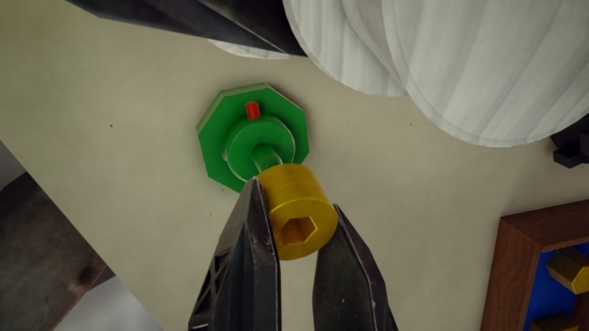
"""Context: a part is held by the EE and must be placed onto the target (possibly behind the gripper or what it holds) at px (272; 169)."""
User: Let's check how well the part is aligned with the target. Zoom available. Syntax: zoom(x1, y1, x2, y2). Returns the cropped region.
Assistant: zoom(200, 110, 320, 230)
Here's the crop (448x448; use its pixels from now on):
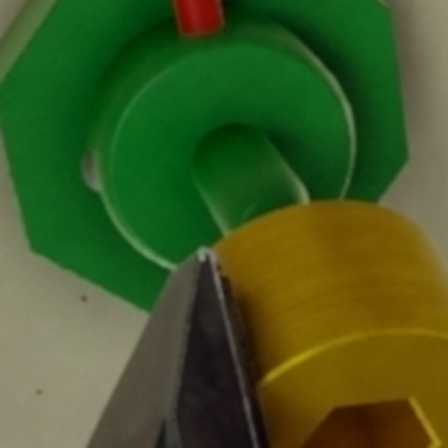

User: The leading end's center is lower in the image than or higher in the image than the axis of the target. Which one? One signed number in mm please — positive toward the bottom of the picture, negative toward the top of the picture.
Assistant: +2

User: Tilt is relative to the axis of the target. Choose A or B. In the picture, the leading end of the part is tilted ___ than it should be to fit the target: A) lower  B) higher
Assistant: B

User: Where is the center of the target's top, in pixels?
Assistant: (272,223)

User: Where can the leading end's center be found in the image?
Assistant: (307,317)

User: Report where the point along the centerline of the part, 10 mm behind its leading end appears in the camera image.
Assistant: (339,394)

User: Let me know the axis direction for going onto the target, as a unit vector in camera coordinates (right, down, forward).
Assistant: [-0.29, -0.37, 0.89]

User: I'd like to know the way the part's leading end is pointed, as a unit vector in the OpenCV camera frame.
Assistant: [-0.29, -0.59, 0.75]

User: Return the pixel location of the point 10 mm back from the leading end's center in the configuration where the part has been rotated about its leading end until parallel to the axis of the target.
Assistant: (339,369)

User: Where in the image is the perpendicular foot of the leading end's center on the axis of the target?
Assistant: (317,293)

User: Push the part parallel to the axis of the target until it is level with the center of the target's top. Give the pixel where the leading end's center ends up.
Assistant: (262,245)

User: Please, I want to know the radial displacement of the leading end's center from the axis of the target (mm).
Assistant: 2
